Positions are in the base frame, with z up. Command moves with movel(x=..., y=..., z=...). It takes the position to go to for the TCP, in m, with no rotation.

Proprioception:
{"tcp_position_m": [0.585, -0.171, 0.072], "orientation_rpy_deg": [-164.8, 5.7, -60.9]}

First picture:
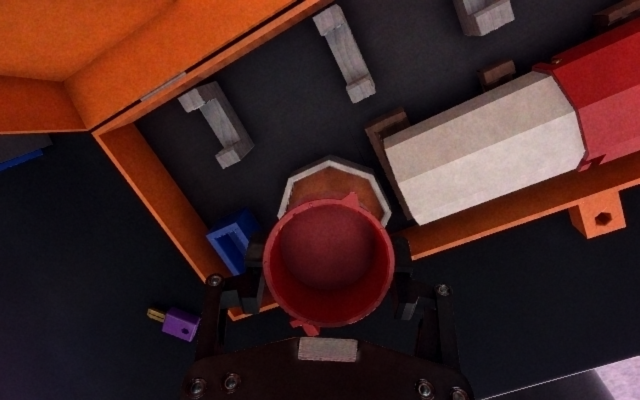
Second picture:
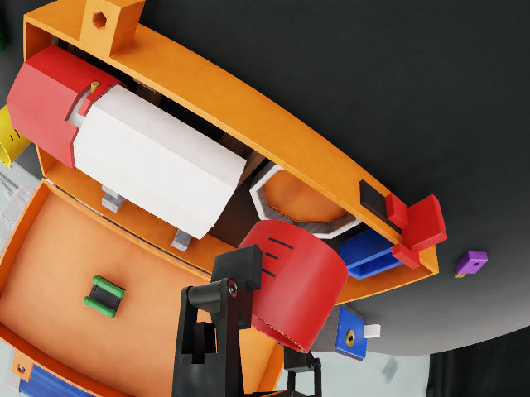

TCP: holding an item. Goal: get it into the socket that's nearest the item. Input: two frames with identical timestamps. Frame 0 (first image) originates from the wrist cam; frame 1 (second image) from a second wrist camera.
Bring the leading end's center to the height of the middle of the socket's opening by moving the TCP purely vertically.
movel(x=0.585, y=-0.171, z=0.039)
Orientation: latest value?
[-164.8, 5.7, -60.9]
